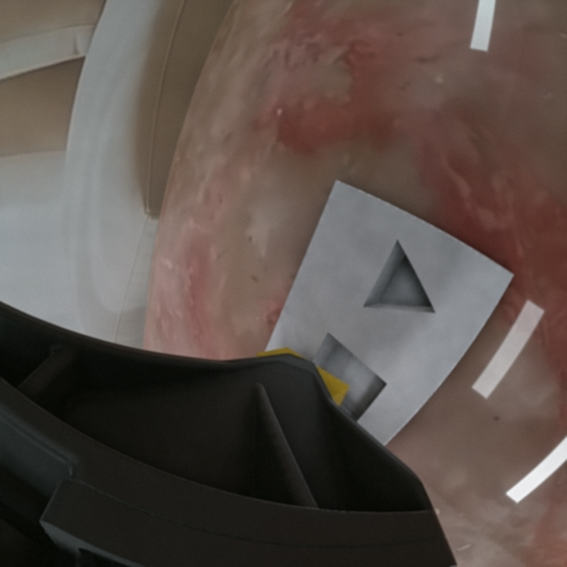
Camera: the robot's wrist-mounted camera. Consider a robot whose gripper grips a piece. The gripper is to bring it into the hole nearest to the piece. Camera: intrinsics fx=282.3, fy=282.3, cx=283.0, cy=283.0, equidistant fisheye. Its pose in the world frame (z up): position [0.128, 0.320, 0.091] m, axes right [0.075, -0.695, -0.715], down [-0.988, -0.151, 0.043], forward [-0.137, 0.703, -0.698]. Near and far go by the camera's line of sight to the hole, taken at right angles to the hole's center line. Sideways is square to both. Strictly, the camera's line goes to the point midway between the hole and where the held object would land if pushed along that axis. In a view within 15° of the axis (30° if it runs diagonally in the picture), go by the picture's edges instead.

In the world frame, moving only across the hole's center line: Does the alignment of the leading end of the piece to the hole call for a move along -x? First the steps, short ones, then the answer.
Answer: Move toward the bottom of the picture ≈ 2.3 mm, along [-0.72, -0.69, 0.00]
Move to the far side ≈ -8.8 mm, along [-0.69, 0.72, 0.00]
x: 2.3 × -0.72 + -8.8 × -0.69 = 4.4 mm
So: no

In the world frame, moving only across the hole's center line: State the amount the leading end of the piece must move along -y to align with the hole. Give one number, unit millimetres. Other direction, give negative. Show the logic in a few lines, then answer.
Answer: Move toward the bottom of the picture ≈ 2.3 mm, along [-0.72, -0.69, 0.00]
Move to the far side ≈ -8.8 mm, along [-0.69, 0.72, 0.00]
y: 2.3 × -0.69 + -8.8 × 0.72 = -7.9 mm
So: 7.9

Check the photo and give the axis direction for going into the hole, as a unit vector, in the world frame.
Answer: [0.00, 0.00, -1.00]

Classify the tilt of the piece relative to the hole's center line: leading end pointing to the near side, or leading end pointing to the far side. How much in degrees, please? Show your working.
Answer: If it were straight, the piece would be seen about 48° from end-on
It's seen about 37° from end-on
Its tail end leans 48 - 37 = 11° to the near side, so its leading end points to the far side
So: far side, 11°

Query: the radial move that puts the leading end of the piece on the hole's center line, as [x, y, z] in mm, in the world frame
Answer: [4.4, -7.9, 0.0]

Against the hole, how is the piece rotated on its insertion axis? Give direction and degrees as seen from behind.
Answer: Anticlockwise 10°

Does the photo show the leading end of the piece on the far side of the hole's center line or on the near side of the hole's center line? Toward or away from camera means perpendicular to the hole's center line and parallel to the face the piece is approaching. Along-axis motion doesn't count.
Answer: far side

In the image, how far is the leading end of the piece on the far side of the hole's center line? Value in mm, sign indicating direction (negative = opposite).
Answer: 8.8
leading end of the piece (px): (302, 397)
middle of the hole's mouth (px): (338, 385)
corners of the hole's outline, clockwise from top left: (328, 331), (387, 383), (346, 433), (298, 384)
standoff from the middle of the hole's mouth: 13.4 mm
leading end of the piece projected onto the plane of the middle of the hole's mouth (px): (322, 387)
